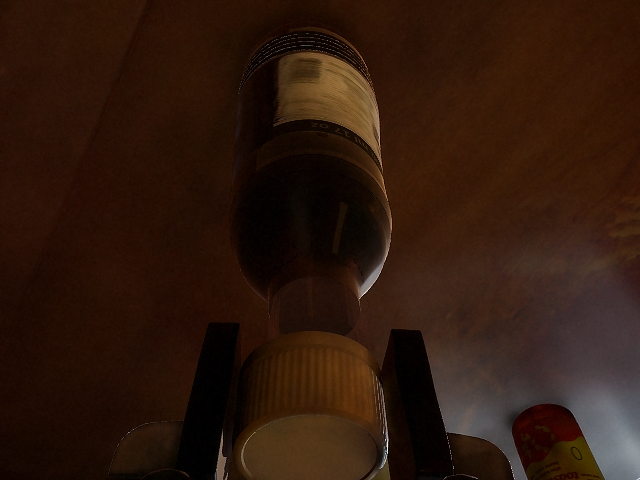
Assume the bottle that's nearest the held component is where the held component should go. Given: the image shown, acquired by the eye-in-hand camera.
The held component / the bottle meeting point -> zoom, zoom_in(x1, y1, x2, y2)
zoom_in(140, 180, 440, 480)
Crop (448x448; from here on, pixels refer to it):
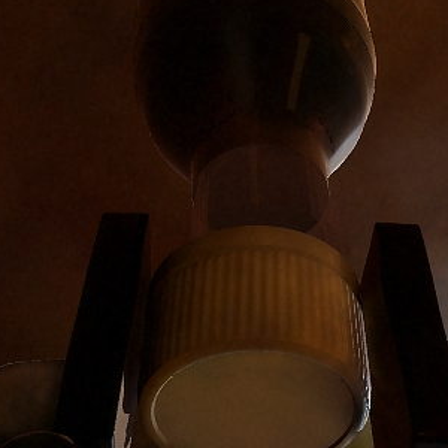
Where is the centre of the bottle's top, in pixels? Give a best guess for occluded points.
(268, 264)
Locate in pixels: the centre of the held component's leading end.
(254, 301)
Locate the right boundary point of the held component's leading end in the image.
(361, 297)
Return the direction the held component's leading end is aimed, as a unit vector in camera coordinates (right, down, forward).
[-0.02, -0.58, 0.81]
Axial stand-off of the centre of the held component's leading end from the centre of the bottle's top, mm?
11 mm
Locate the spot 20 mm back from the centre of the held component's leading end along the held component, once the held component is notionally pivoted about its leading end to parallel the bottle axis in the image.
(258, 416)
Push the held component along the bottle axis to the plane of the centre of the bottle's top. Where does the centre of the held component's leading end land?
(252, 251)
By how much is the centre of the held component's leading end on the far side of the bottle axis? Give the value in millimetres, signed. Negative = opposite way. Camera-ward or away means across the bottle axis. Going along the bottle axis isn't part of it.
-3
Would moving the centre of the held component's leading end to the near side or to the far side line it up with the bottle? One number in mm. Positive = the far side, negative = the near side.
3
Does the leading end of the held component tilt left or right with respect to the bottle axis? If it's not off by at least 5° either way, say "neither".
neither
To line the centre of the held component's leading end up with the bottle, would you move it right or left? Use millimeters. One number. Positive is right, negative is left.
3
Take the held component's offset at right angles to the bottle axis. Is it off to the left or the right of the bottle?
left
